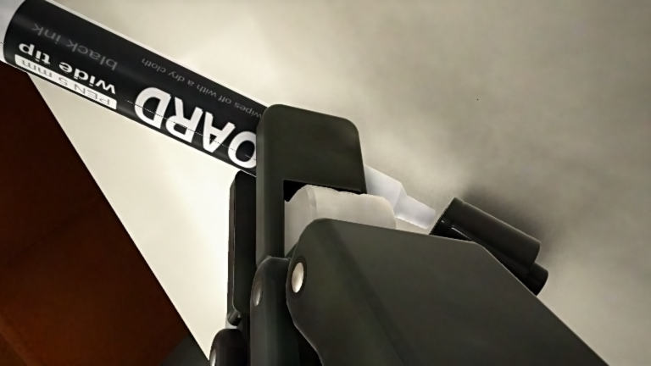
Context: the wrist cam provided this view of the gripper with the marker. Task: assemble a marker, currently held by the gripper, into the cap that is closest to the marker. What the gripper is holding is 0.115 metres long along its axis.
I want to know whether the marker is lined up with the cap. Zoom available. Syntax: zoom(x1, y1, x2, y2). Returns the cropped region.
zoom(380, 170, 480, 270)
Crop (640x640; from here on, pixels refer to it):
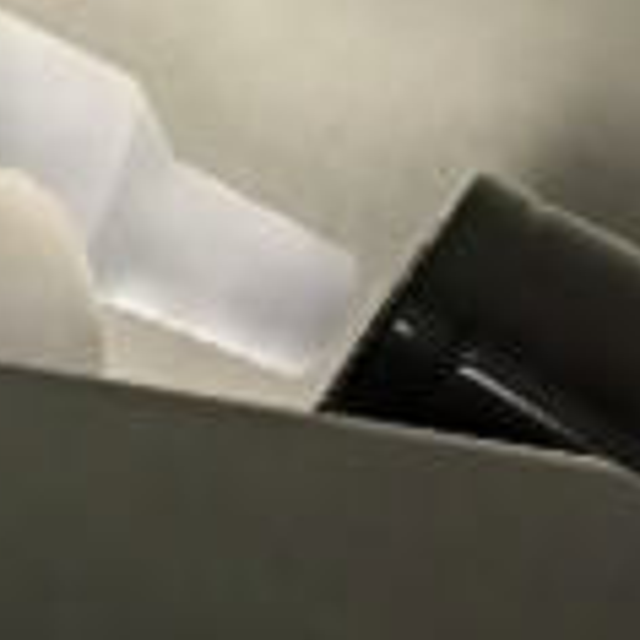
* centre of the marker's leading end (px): (343, 325)
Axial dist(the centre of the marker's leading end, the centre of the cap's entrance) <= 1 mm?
yes
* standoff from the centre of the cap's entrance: 1.0 mm
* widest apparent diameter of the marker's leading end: 135 px
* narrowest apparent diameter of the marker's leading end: 48 px
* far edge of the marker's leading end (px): (322, 315)
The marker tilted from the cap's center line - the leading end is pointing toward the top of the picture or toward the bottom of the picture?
up
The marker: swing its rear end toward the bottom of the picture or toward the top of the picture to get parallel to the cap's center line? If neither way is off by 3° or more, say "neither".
up
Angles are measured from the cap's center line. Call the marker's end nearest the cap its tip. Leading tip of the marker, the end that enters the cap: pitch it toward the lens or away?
Toward the lens
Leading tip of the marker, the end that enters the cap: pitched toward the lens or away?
Away
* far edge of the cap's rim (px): (366, 330)
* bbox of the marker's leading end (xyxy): [307, 263, 379, 387]
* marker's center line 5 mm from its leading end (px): (230, 272)
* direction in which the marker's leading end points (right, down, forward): [0.90, 0.42, 0.15]
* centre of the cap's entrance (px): (369, 331)
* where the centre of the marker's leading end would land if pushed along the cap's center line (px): (364, 338)
